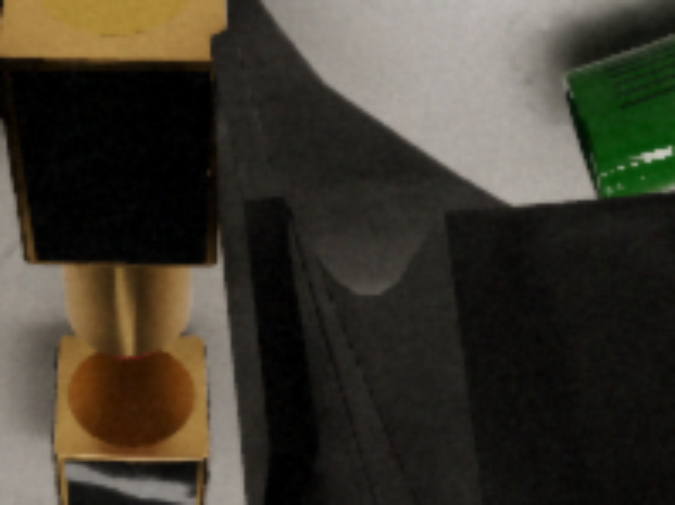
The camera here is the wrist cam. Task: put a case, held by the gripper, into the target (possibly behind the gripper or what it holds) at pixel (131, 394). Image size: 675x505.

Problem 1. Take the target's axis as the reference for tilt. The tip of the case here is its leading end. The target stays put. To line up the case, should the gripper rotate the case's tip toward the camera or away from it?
Rotate the tip 4° toward the camera.
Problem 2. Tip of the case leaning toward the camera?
No
